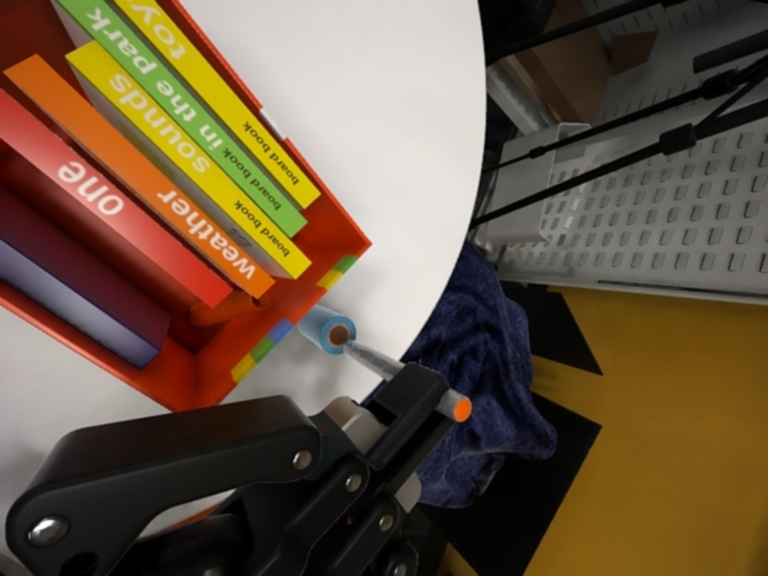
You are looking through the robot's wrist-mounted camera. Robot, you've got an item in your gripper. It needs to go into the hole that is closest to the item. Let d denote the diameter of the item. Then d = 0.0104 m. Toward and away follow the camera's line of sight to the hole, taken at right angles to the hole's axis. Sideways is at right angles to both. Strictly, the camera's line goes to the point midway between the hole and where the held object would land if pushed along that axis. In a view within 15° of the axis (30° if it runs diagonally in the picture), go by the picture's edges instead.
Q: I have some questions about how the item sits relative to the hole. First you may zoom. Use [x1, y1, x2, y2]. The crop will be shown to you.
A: [290, 300, 390, 400]
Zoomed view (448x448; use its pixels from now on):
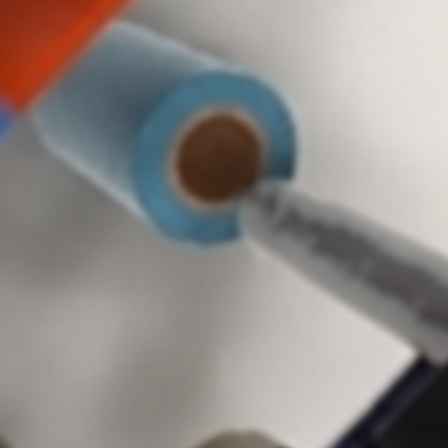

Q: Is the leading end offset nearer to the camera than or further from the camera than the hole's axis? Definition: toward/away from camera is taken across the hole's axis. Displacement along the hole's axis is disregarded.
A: further

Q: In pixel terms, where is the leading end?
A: (238, 195)

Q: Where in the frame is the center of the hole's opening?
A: (218, 159)

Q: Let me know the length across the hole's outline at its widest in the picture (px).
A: 91 px

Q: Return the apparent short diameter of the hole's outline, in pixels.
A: 80 px

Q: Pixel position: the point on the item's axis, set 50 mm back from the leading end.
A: (431, 302)

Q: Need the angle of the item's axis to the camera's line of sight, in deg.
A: 27 degrees

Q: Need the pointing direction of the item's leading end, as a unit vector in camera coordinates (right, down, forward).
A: [-0.51, -0.08, 0.86]

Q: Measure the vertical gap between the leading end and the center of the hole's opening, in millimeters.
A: 5.6 mm

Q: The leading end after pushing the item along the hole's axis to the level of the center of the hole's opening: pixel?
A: (222, 185)

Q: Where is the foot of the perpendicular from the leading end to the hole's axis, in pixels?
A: (235, 168)
